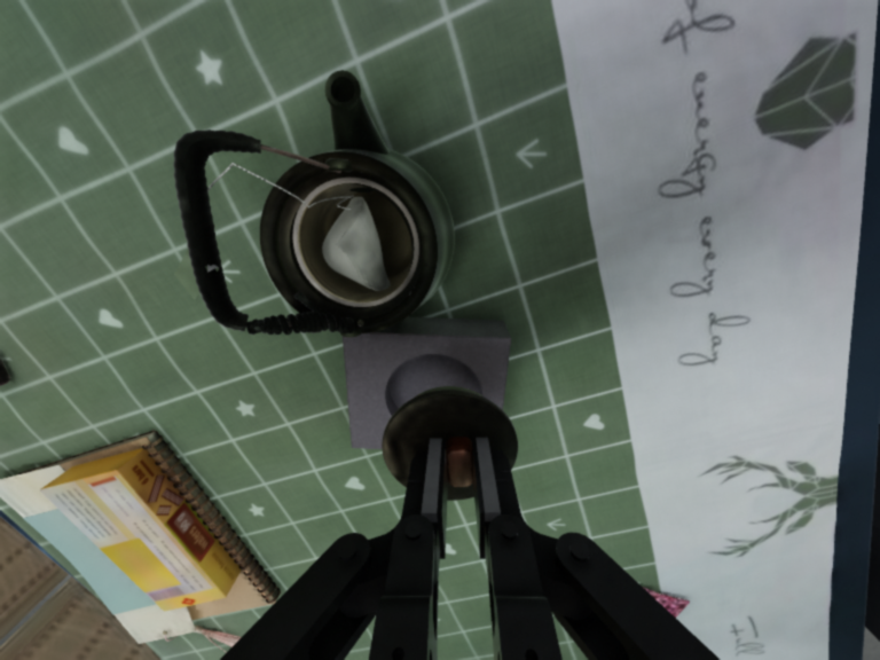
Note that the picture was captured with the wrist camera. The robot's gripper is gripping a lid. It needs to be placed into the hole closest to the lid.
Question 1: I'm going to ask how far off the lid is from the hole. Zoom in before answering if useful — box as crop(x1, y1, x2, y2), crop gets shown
crop(280, 250, 520, 490)
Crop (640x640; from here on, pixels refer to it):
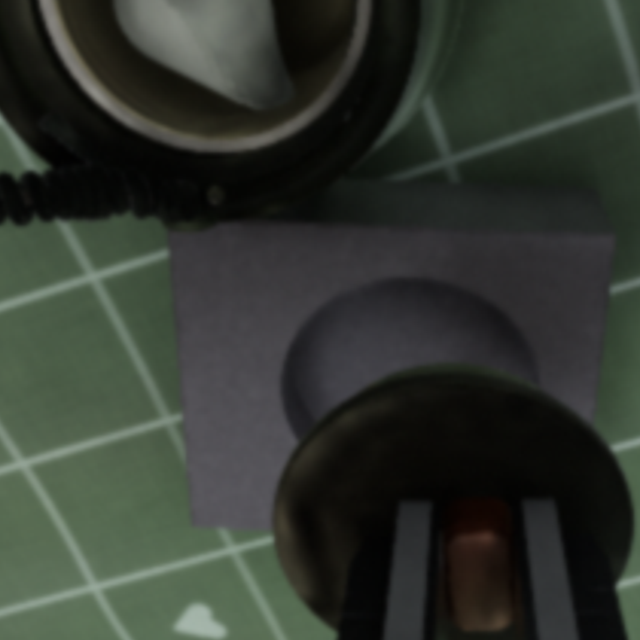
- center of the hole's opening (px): (410, 394)
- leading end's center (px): (451, 479)
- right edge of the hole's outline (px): (540, 401)
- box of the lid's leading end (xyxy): [314, 361, 590, 584]
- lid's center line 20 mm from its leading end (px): (452, 564)
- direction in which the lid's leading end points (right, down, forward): [0.02, -0.38, 0.92]
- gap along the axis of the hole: 0.0463 m
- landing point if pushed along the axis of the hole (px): (452, 348)
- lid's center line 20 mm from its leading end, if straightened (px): (451, 562)
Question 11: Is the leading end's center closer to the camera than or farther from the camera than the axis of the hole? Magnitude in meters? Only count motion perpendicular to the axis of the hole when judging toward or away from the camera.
closer, 0.0129 m
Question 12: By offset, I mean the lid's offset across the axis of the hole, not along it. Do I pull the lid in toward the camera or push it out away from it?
Push it out away from the camera, 12.9 mm.
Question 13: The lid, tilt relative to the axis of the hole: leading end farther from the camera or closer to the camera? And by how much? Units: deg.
closer, 1 degree
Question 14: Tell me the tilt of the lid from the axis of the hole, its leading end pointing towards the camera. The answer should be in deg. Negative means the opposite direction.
+1
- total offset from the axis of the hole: 0.0158 m
